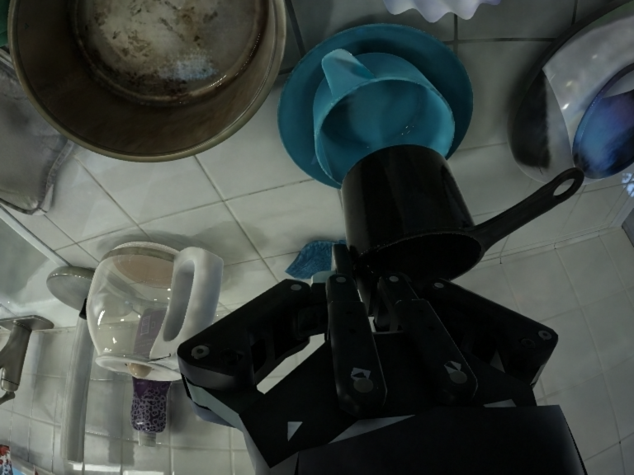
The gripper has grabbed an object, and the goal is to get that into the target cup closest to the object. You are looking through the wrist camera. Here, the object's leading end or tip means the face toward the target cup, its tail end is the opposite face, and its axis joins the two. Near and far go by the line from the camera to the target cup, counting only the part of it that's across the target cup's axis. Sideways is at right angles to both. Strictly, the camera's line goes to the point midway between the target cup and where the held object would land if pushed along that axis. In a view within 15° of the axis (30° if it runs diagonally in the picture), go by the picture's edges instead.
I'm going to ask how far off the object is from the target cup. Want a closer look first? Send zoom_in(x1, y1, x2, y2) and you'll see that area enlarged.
zoom_in(250, 60, 550, 360)
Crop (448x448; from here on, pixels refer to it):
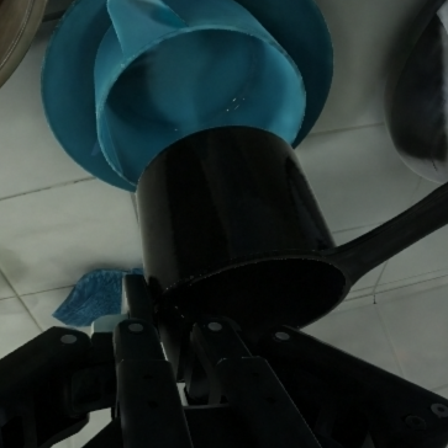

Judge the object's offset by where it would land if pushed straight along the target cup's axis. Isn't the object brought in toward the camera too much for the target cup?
No

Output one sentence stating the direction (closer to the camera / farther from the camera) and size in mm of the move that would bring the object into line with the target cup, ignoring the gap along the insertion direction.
Move it 14.0 mm closer to the camera.

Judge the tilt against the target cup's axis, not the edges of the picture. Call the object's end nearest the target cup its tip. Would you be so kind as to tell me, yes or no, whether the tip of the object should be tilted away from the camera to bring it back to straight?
Yes

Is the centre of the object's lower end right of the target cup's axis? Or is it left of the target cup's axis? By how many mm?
4.2 mm left

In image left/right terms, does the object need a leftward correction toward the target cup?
No
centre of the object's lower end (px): [217, 181]
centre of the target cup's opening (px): [205, 122]
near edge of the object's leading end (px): [196, 128]
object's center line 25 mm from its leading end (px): [230, 229]
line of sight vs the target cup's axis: 41°
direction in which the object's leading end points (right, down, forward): [-0.08, -0.86, 0.51]
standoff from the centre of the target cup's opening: 21.8 mm
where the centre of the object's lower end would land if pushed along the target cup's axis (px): [205, 147]
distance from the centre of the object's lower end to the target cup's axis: 14.6 mm
